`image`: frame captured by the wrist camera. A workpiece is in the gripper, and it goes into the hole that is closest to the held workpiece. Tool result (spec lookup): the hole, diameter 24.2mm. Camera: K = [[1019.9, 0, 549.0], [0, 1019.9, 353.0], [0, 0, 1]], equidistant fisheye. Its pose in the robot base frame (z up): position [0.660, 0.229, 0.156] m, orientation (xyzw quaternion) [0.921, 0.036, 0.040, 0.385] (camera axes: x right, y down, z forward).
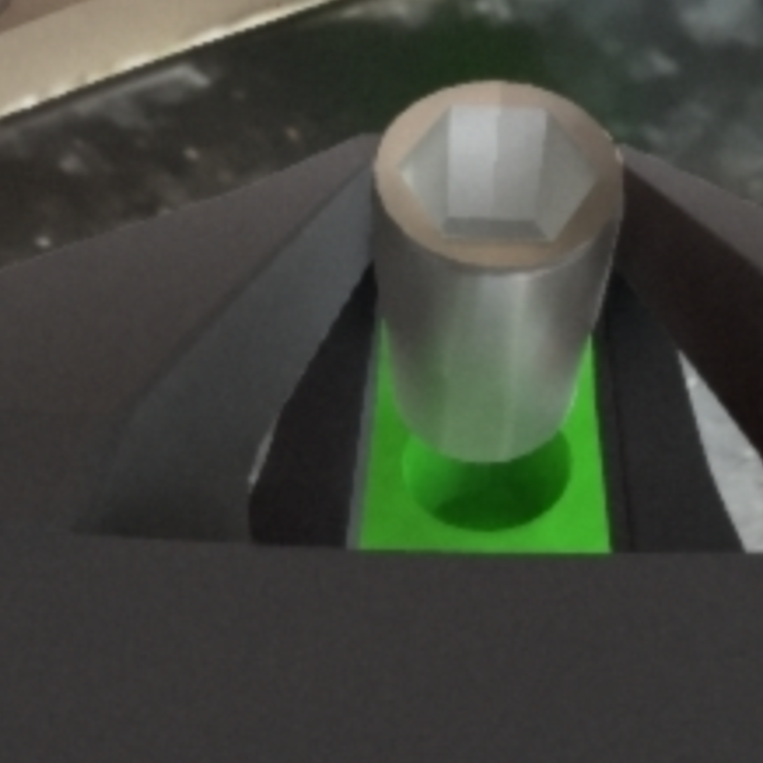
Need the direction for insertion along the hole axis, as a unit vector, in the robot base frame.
[0.07, -1.00, 0.00]
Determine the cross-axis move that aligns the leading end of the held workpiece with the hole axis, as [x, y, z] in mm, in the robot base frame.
[0.1, 0.0, -8.1]
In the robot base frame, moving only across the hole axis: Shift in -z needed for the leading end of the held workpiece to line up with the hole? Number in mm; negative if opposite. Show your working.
Move right ≈ 0.3 mm, along [1.00, 0.07, -0.02]
Move away from the camera ≈ 8.1 mm, along [-0.02, 0.00, -1.00]
z: 0.3 × -0.02 + 8.1 × -1.0 = -8.1 mm
Answer: 8.1
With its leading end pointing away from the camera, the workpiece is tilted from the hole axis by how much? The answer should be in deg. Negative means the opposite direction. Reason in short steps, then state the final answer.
If it were straight, the workpiece would be seen about 43° from end-on
It's seen about 29° from end-on
Its rear end leans 43 - 29 = 14° towards the camera, so its leading end points away from the camera
Answer: 14
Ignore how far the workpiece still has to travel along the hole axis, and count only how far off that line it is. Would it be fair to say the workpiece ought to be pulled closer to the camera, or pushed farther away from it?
pushed
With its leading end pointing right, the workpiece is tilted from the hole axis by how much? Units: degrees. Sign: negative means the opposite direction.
-3
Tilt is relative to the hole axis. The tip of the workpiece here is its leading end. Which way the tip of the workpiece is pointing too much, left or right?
It points too much to the left.
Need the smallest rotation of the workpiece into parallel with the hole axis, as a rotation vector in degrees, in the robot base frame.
[-14, -1, 3]
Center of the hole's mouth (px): (487, 461)
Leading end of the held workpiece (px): (482, 381)
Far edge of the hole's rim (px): (485, 397)
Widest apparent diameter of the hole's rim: 171 px
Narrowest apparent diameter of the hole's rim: 134 px
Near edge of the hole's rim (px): (489, 532)
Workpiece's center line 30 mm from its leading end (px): (494, 223)
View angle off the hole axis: 38 degrees
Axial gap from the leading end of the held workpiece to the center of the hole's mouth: 25.3 mm
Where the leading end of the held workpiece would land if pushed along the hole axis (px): (486, 507)
